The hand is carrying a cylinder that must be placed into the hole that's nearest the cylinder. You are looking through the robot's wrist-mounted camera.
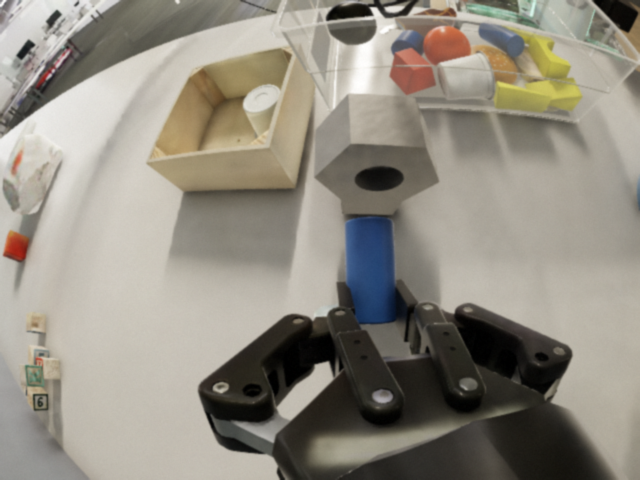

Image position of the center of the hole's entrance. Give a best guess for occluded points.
(379, 179)
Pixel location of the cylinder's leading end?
(368, 222)
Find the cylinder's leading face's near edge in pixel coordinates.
(368, 216)
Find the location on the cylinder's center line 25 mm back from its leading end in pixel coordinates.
(370, 264)
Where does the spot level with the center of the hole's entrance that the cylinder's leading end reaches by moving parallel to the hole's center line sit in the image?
(366, 181)
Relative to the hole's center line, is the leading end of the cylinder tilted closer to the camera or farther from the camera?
closer
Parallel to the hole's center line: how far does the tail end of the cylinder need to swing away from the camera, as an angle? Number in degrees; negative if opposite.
-8.8
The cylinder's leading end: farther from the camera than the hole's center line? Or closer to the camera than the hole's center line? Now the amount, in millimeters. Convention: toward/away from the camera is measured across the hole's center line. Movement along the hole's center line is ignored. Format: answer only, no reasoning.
2 mm farther
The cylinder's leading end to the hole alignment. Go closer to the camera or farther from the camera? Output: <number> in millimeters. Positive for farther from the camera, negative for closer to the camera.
-2
